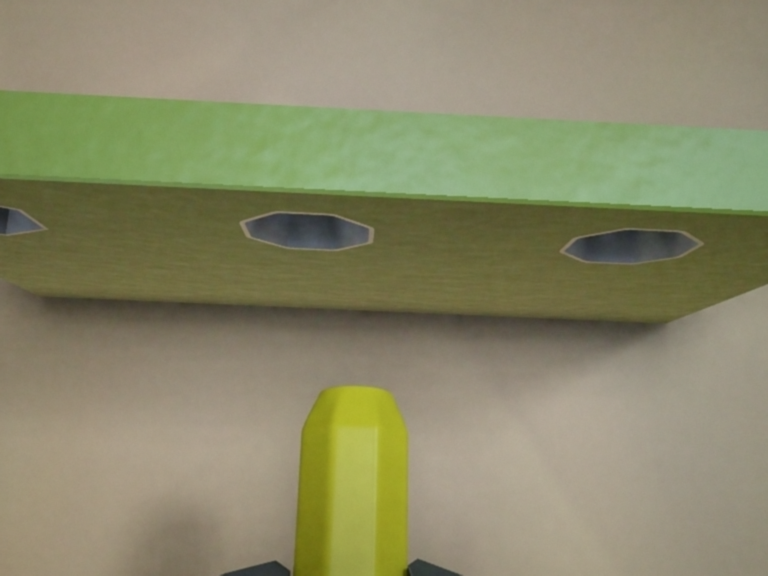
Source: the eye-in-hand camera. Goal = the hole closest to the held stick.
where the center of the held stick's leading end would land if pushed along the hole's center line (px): (363, 233)
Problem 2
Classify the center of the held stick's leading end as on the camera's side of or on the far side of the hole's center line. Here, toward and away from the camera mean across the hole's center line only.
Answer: camera's side
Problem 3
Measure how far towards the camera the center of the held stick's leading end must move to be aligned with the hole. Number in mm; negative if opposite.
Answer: -1
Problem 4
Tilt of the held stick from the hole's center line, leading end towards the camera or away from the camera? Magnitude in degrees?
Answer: 10 degrees away
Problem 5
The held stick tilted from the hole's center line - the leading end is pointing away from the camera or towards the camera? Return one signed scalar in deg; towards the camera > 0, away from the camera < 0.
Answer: -10
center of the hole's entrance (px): (308, 232)
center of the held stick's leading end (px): (356, 393)
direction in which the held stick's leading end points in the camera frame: [0.02, -0.93, 0.37]
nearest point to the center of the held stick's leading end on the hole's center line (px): (298, 391)
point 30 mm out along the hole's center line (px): (298, 402)
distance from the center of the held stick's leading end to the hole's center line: 10 mm
